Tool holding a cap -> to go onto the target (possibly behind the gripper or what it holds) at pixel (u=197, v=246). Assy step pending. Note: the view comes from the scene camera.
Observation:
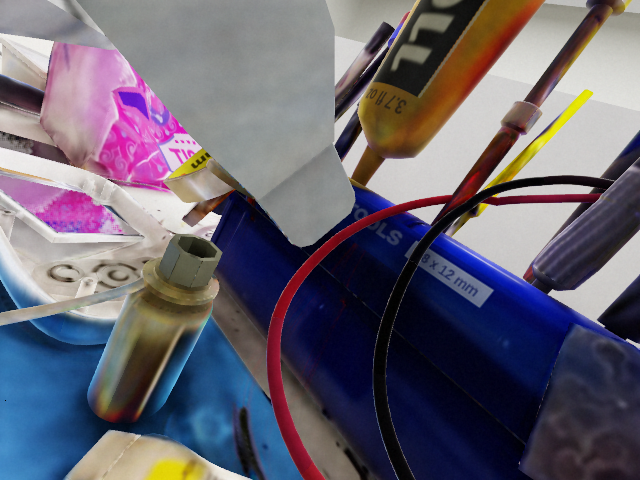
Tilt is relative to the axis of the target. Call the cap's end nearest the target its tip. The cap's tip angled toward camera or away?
toward
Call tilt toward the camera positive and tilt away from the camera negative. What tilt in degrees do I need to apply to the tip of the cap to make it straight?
-2°
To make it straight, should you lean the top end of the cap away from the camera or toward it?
toward
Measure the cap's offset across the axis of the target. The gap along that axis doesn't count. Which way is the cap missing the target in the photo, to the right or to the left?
It's missing it to the right.
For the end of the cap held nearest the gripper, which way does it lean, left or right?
right
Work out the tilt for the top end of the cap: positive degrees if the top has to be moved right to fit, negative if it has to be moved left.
-4°
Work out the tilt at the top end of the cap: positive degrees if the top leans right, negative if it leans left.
+4°
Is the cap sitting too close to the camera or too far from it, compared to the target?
Too far
